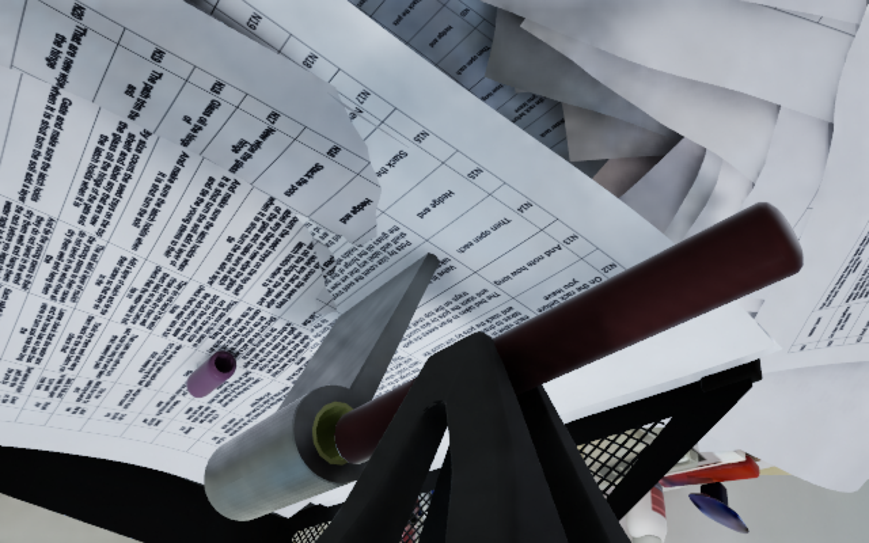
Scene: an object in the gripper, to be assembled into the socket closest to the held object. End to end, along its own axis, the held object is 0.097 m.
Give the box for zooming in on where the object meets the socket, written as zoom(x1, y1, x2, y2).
zoom(280, 370, 420, 510)
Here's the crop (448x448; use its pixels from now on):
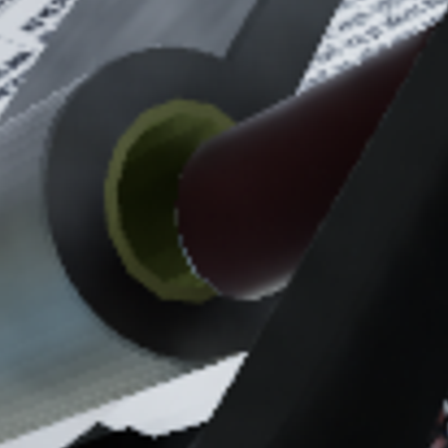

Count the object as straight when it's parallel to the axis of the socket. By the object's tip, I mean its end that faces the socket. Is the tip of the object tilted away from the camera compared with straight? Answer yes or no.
no

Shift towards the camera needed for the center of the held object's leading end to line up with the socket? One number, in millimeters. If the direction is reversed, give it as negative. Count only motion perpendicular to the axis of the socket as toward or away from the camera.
-0.6

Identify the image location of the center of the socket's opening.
(188, 198)

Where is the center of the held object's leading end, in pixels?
(224, 222)

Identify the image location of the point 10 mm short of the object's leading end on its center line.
(318, 177)

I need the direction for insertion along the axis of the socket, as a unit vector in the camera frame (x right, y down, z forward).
[-0.60, 0.41, 0.69]

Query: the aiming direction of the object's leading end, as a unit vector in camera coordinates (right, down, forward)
[-0.70, 0.44, 0.56]

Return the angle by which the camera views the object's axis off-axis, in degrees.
43

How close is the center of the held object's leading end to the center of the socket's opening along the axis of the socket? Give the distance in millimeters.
3.9 mm

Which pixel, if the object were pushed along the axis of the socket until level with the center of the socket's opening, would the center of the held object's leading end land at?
(196, 235)

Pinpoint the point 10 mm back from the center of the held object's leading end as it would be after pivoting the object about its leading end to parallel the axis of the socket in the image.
(302, 186)

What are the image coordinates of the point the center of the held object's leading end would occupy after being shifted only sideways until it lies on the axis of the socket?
(216, 185)
